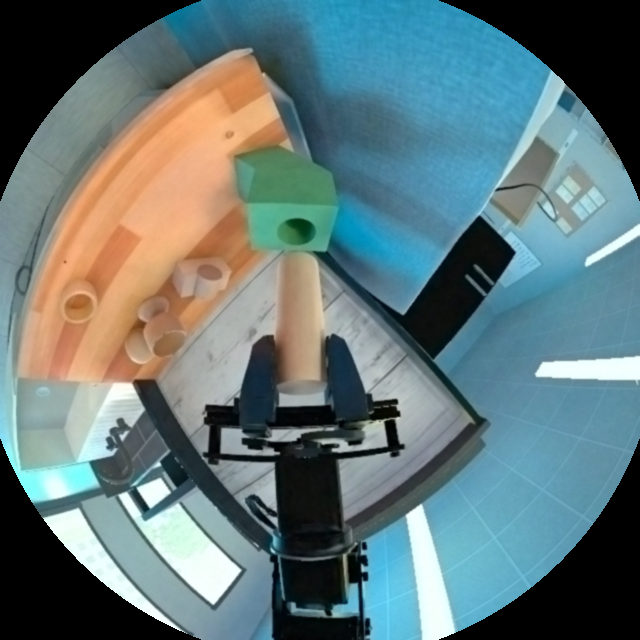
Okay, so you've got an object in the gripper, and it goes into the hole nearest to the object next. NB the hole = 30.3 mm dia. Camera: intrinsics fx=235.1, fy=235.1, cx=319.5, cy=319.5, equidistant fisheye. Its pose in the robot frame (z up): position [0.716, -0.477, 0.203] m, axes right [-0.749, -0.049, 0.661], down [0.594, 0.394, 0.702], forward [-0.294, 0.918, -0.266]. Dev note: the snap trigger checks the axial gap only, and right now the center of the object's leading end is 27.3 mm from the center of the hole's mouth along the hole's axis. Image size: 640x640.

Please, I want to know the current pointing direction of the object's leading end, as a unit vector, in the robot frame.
[-0.60, 0.16, -0.78]
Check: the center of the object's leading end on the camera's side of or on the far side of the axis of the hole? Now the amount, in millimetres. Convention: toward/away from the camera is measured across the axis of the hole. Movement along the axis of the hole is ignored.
Far side, 8.2 mm
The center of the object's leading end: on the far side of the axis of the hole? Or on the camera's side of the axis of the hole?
Far side
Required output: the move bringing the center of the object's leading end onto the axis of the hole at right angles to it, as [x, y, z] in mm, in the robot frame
[0.4, -8.2, -0.3]
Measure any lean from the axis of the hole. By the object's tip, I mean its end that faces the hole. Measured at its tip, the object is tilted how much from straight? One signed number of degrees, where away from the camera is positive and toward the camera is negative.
+9.4°
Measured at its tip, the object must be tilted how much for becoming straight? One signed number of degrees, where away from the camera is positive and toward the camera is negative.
-9.4°
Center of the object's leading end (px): [298, 266]
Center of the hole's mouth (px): [296, 232]
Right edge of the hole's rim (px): [316, 232]
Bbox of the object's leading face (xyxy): [277, 251, 318, 280]
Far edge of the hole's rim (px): [296, 245]
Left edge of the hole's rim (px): [276, 233]
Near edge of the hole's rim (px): [296, 218]
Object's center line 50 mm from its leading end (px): [299, 325]
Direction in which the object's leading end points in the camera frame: [-0.08, -0.84, 0.54]
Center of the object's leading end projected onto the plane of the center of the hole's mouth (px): [297, 239]
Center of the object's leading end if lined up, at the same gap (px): [296, 260]
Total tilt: 9.4°
